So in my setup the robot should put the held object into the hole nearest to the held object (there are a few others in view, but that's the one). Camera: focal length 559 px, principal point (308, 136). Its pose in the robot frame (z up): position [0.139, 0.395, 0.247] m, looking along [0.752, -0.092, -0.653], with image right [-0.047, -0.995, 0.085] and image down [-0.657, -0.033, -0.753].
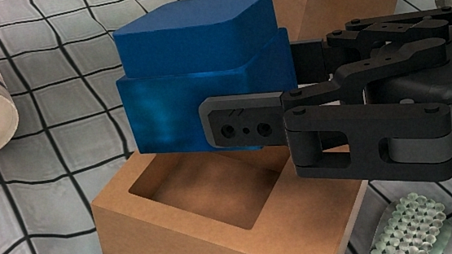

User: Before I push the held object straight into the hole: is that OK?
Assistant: No. Tilt the held object's rear end 13° right and 17° towards the camera, pivoting on its leading end. Roll it 4° clockwise, as seen from its rear end. Move the held object 4.6 mm left and 9.2 mm towards the camera. Then push it straight in.
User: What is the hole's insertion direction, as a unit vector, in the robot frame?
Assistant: [0.00, 0.00, -1.00]
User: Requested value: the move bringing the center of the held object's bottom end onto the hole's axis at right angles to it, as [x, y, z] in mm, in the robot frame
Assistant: [-9.6, 3.8, 0.0]
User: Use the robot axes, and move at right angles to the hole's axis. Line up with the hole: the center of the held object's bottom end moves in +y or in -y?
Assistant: +y
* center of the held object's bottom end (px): (224, 121)
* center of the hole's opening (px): (216, 167)
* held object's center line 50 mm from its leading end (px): (198, 25)
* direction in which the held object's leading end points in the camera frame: [0.17, 0.89, 0.43]
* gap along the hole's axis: 22.7 mm
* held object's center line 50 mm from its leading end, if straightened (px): (222, 35)
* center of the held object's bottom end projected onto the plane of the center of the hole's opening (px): (224, 154)
